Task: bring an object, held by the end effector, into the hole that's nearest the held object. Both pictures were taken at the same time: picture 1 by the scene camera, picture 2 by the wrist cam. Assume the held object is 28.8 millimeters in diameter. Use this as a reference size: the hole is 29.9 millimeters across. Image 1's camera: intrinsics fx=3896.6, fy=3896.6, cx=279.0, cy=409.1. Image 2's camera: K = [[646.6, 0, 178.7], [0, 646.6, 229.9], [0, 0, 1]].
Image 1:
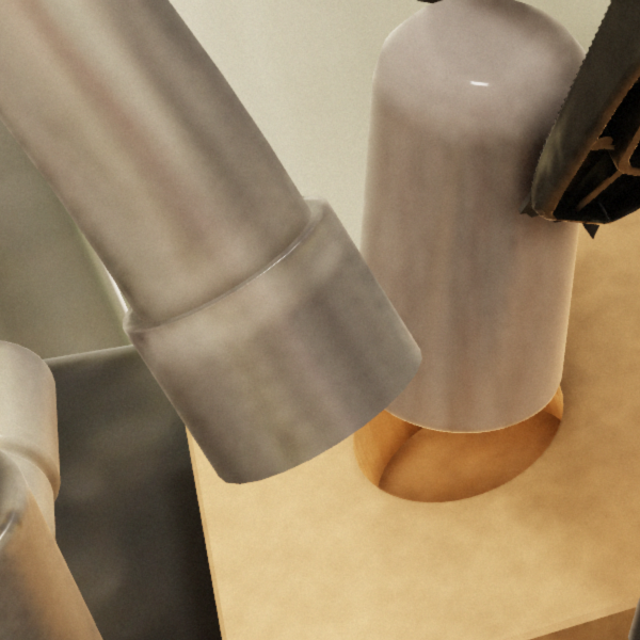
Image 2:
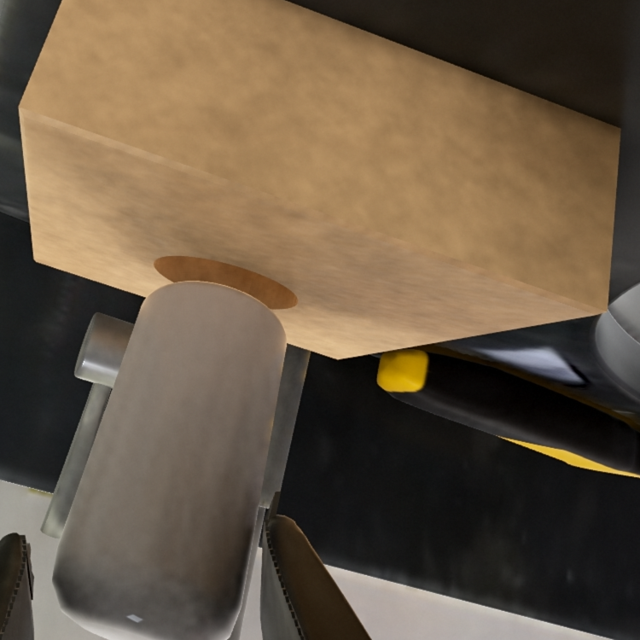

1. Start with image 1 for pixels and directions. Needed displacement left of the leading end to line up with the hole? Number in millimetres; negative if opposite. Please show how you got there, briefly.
Leading end at [455, 373], hole at [457, 422]
Gap along the axis ≈ 8.3 mm
Pushed straight in, it lands at [471, 415]
Its miss has a component of 15.1 px right
Scale that way ≈ 7.25 px/mm
Offset = 15.1 / 7.25 = 2.1 mm
Answer: 2.1
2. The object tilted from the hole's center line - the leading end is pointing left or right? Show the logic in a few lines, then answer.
Leading end at [455, 373]
50 mm back along its center line: [485, 66]
If it were straight, that would be at [357, 102]
The difference has a component of 133.1 px right
At about 7.8 px/mm, that's 133.1 / 7.8 = 17.1 mm
Its back end leans asin(17.1 / 50) = 20° that way, so its leading end points left
Answer: Left
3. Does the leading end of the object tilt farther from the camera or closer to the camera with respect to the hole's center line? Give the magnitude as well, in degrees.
2° closer
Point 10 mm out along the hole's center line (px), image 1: [439, 371]
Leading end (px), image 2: [214, 321]
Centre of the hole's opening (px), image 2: [224, 284]
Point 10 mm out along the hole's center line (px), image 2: [211, 331]
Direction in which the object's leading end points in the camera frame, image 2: [0.25, -0.75, 0.61]
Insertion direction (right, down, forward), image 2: [0.27, -0.91, 0.31]
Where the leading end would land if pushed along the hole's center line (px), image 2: [224, 281]
